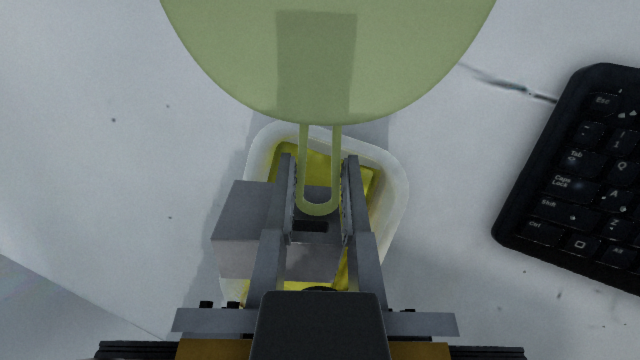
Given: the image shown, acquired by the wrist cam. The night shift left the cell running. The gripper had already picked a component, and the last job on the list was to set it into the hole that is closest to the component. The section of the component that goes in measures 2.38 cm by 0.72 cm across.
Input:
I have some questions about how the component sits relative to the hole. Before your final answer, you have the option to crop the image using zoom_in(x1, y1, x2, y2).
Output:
zoom_in(170, 50, 410, 290)
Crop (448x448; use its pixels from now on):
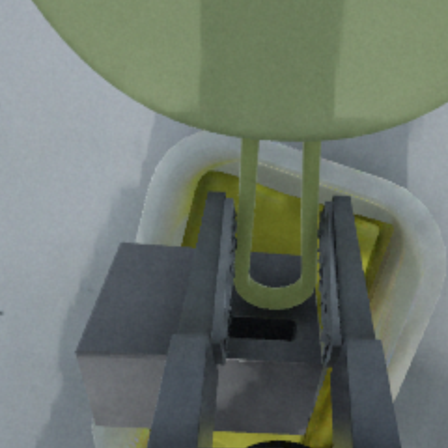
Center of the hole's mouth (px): (255, 328)
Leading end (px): (274, 303)
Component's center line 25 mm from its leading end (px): (276, 233)
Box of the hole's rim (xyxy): [210, 315, 297, 341]
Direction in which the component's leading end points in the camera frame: [-0.04, 0.83, 0.56]
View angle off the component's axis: 49°
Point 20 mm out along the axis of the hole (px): (260, 277)
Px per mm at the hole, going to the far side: 2.7
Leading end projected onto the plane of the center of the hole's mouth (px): (273, 308)
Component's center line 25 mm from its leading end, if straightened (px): (283, 239)
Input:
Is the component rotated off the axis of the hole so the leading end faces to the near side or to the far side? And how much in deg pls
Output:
Near side, 5°
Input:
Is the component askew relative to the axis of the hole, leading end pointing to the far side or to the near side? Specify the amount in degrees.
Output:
Near side, 5°
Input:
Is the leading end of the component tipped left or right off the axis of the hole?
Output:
Right
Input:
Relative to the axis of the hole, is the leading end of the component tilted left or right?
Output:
Right
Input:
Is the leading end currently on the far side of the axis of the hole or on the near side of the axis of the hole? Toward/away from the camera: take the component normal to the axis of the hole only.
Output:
Far side
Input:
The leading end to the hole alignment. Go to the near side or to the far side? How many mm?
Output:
Near side, 9 mm
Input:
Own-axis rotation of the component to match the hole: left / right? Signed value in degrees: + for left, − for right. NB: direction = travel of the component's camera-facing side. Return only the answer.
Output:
-1
